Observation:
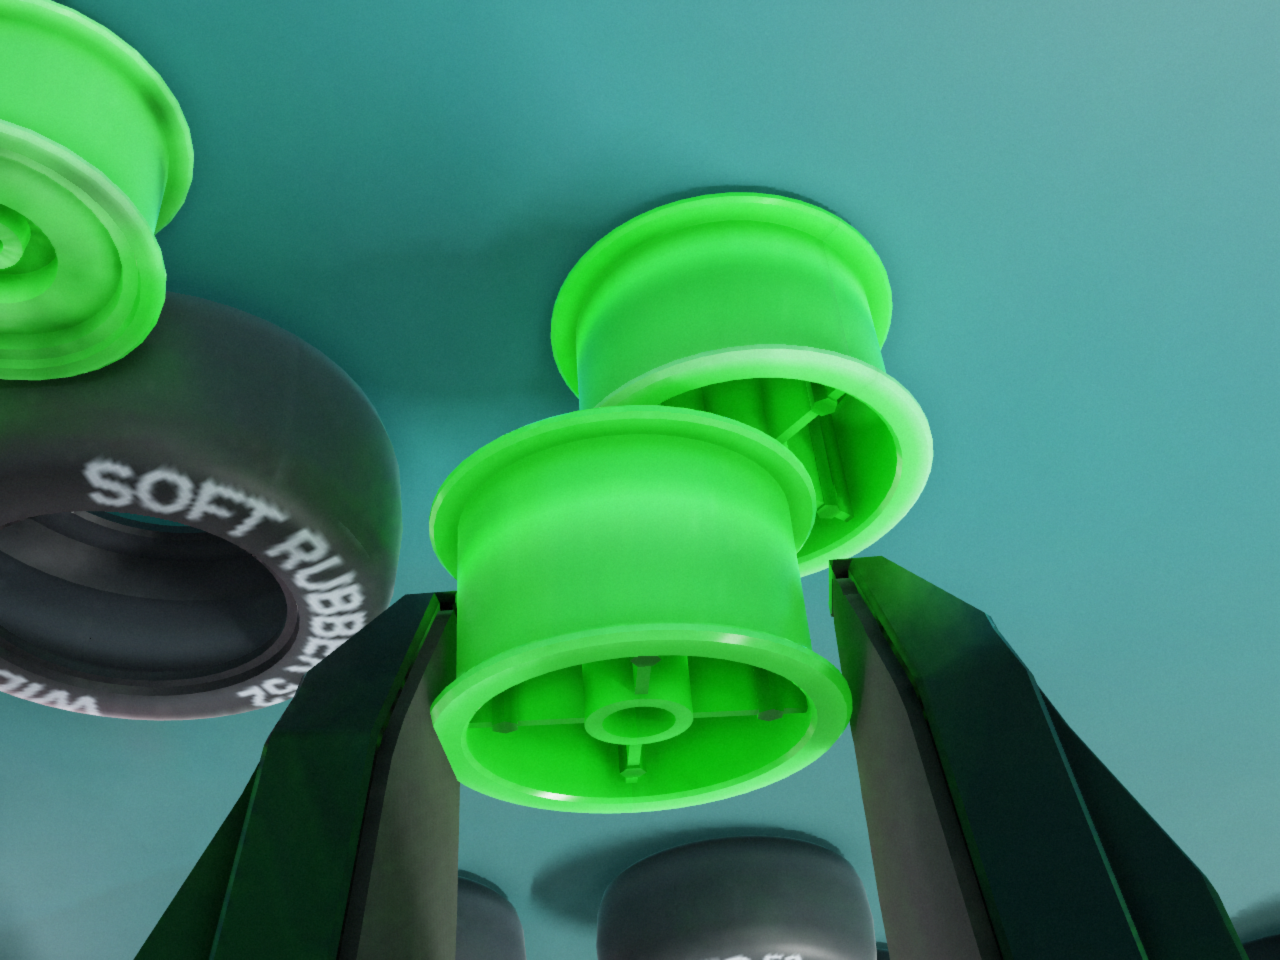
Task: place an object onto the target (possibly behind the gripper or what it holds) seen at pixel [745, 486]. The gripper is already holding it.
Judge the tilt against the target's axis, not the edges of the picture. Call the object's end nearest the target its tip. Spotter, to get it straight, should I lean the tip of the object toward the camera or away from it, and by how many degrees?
Away from the camera, 4.1°
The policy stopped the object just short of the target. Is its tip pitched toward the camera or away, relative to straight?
Its tip is pitched toward the camera.
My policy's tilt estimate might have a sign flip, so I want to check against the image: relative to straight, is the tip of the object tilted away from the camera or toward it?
The tip is tilted toward the camera.
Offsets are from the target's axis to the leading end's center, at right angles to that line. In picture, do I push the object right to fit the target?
Yes
